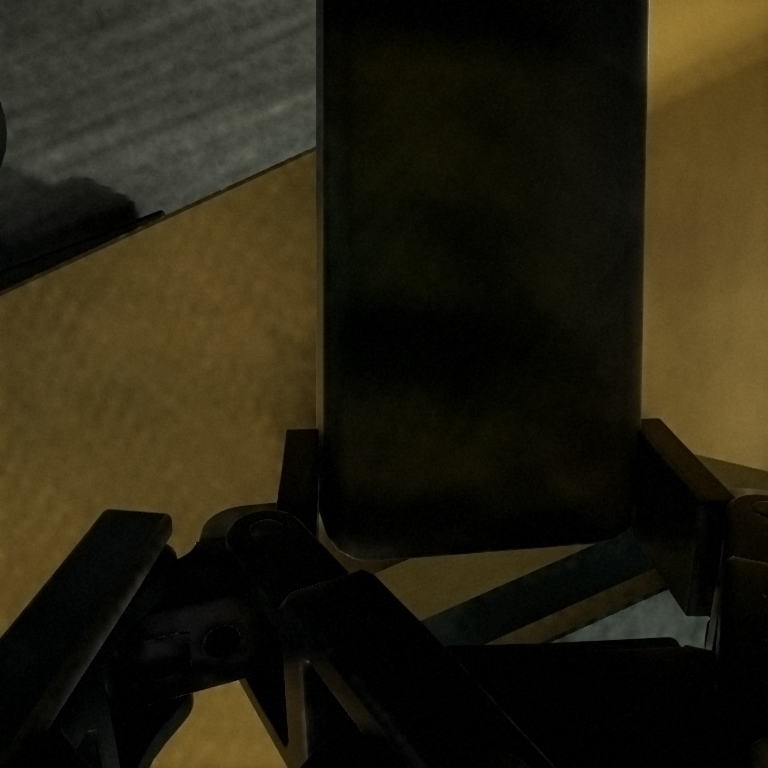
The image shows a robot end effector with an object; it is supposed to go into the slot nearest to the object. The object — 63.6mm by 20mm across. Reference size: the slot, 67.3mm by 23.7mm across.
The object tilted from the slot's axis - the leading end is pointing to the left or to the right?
left
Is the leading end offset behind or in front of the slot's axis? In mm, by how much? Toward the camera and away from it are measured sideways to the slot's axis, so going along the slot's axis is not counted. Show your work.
Leading end at [473, 541], slot at [537, 593]
Gap along the axis ≈ 15.3 mm
Pushed straight in, it lands at [499, 608]
Its miss has a component of 1.5 px toward the viewer
Scale that way ≈ 1.92 px/mm
Offset = 1.5 / 1.92 = 0.8 mm
=> in front, 0.8 mm
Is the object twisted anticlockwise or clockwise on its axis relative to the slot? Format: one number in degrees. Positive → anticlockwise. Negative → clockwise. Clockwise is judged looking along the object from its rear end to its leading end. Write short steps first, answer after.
Across its leading end, its midline runs from [341, 549] to [599, 532]
Matched to the slot, that would run from [341, 550] to [598, 532]
So it's rolled about 1° clockwise
=> -1
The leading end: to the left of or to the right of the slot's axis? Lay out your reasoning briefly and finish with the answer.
Leading end at [473, 541], slot at [537, 593]
Gap along the axis ≈ 15.3 mm
Pushed straight in, it lands at [499, 608]
Its miss has a component of 41.6 px to the left
Scale that way ≈ 4.84 px/mm
Offset = 41.6 / 4.84 = 8.6 mm
=> left
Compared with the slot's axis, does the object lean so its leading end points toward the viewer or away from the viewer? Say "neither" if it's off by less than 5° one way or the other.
neither
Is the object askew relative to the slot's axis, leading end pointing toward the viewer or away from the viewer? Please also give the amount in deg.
away, 2°
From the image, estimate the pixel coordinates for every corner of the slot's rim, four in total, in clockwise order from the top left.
[380, 638], [653, 518], [710, 542], [398, 683]
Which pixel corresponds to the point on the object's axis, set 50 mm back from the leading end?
[474, 296]
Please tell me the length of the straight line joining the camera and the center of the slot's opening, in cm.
17.6 cm
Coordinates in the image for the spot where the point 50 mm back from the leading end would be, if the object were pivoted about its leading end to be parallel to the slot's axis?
[386, 312]
